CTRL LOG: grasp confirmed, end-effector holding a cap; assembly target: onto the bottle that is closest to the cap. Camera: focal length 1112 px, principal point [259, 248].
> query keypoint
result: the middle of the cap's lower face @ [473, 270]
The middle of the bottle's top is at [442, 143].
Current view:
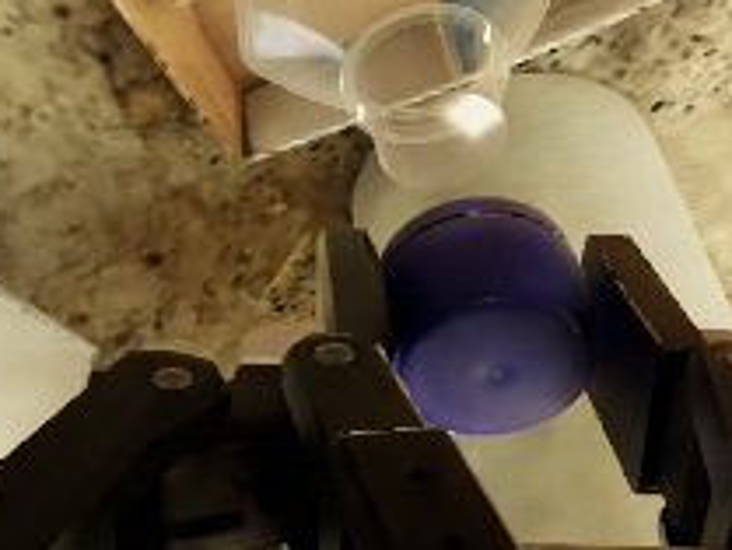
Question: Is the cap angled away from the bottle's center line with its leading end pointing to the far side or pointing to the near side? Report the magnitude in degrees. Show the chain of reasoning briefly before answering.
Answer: Leading end at [473, 270]
20 mm back along its center line: [492, 365]
If it were straight, that would be at [500, 375]
The difference has a component of 10.9 px to the near side
At about 4.16 px/mm, that's 10.9 / 4.16 = 2.6 mm
Its tail end leans asin(2.6 / 20) = 7° that way, so its leading end points to the far side
=> Far side, 7°
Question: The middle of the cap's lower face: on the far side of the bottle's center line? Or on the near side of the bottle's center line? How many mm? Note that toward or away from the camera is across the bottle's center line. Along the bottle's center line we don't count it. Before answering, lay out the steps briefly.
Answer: Leading end at [473, 270], bottle at [442, 143]
Gap along the axis ≈ 32.8 mm
Pushed straight on, it lands at [436, 130]
Its miss has a component of 14.7 px to the near side
Scale that way ≈ 4.22 px/mm
Offset = 14.7 / 4.22 = 3.5 mm
=> Near side, 3.5 mm
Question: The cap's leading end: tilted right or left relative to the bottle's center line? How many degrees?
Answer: Right, 2°
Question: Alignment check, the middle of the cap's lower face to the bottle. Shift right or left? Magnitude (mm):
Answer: Right, 0.4 mm
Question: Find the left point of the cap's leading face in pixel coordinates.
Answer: [378, 291]
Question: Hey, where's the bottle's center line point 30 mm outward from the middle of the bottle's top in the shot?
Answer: [475, 270]
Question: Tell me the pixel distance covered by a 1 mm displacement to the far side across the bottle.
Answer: 4.2
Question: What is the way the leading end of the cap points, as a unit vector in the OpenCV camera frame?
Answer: [0.01, -0.65, 0.76]
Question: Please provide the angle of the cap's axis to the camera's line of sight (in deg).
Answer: 42°
